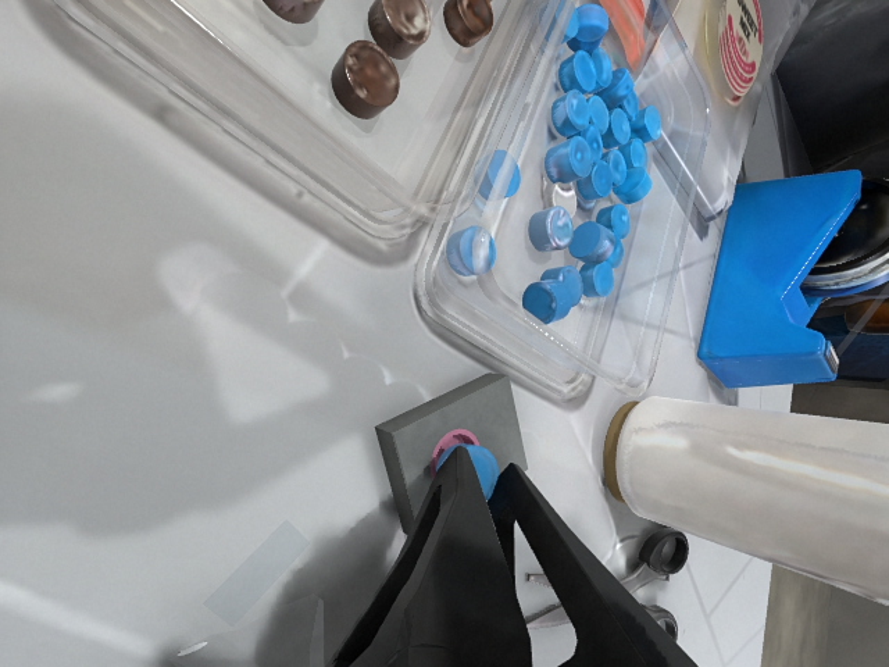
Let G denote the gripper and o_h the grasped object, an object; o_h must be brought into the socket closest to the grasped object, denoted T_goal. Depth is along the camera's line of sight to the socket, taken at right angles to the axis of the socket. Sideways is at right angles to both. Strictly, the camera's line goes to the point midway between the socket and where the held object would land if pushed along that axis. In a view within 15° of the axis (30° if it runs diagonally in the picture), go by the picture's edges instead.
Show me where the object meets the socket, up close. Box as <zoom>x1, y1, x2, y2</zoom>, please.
<zoom>390, 400, 530, 540</zoom>
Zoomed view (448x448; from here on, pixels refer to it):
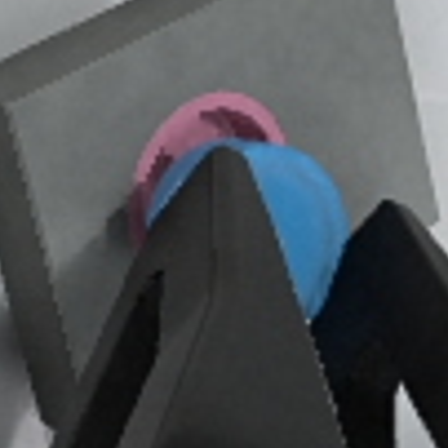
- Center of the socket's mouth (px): (212, 195)
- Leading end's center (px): (221, 224)
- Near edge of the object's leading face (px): (149, 195)
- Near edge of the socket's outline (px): (150, 168)
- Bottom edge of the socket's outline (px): (180, 282)
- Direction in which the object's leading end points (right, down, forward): [-0.39, 0.16, 0.91]
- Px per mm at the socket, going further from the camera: 6.5
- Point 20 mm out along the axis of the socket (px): (333, 244)
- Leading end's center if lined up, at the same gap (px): (228, 202)
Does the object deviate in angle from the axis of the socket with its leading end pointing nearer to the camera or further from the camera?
Further
